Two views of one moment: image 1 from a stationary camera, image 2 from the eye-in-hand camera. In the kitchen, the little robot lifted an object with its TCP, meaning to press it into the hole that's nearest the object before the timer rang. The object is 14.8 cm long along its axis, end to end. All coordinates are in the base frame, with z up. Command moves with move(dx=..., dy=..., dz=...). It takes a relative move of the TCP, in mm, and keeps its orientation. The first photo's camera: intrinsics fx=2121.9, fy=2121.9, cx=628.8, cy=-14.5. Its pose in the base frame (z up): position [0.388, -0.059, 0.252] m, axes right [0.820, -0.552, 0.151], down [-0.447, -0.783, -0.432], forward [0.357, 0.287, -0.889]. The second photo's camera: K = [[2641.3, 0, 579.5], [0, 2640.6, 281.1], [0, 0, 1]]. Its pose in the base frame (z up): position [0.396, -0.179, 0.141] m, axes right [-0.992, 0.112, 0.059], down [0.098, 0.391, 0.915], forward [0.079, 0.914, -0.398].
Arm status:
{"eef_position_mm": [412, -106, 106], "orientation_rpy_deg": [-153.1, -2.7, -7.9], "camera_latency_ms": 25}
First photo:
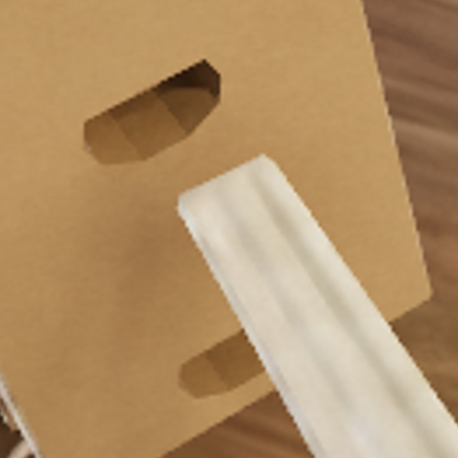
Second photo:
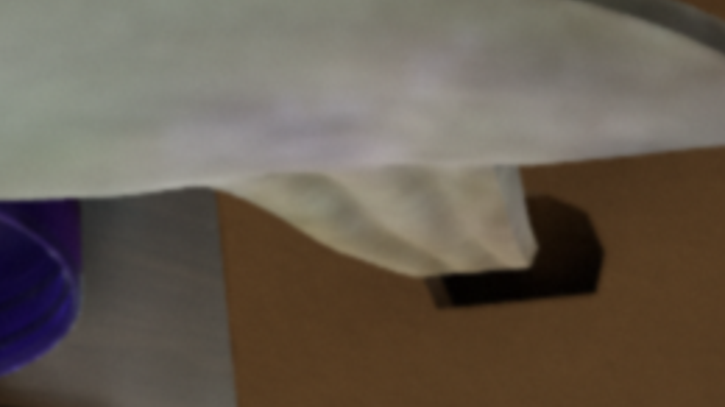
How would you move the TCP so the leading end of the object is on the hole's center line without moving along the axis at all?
move(dx=-2, dy=0, dz=0)
